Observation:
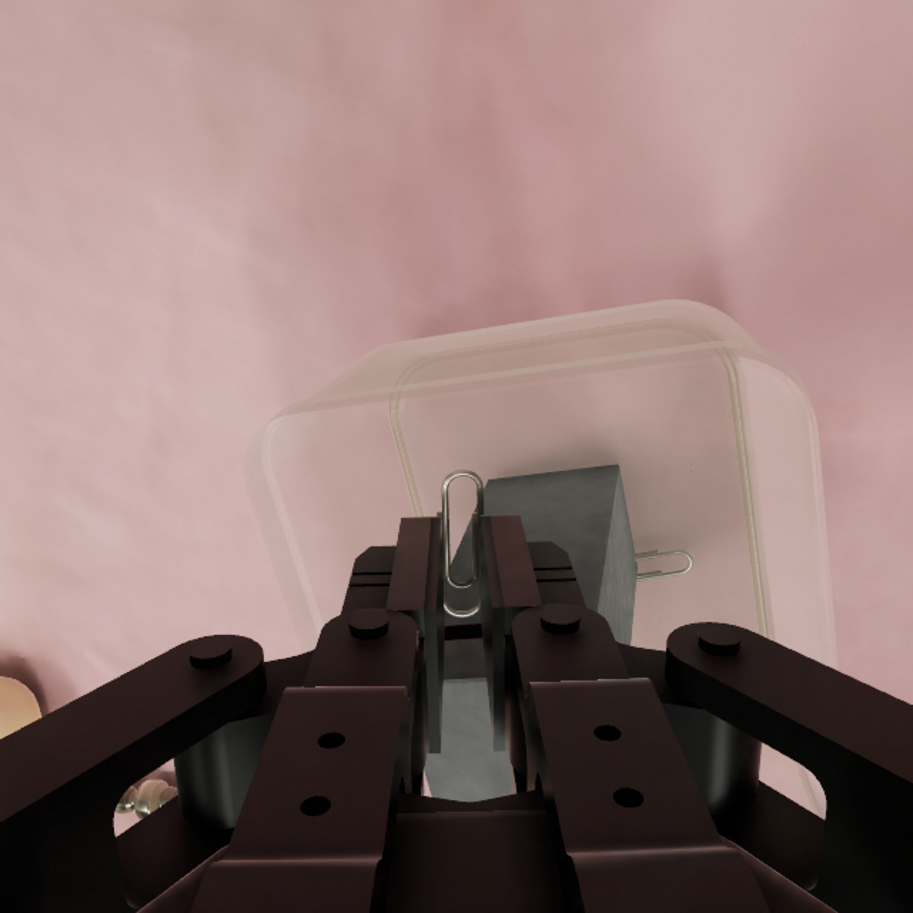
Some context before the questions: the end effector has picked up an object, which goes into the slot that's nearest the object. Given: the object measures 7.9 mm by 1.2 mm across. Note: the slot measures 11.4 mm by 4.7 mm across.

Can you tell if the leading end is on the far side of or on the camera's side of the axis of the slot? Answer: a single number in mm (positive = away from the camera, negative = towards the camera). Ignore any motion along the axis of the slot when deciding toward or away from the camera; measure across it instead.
-5
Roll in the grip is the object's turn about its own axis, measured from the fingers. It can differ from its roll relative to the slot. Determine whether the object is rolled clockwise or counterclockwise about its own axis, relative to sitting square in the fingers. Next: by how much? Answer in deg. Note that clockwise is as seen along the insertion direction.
2° counterclockwise
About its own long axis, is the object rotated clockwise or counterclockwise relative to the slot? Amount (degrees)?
15° counterclockwise
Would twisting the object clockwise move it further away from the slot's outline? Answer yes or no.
No
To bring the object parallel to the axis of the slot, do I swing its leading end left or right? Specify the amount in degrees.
11° right
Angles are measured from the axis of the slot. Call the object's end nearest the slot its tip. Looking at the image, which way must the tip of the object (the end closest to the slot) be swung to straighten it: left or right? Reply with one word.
right
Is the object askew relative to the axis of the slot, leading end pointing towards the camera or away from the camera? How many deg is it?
3° away
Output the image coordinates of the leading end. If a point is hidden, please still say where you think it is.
(462, 617)
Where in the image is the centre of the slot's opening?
(470, 631)
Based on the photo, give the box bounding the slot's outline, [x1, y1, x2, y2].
[437, 622, 502, 640]
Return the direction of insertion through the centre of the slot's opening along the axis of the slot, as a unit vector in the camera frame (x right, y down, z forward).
[0.23, 0.91, 0.36]
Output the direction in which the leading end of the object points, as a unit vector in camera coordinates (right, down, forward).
[0.02, 0.92, 0.39]
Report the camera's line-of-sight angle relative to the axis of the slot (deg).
58
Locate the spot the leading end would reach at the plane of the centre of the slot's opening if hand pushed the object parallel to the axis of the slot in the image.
(470, 647)
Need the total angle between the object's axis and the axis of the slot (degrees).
12
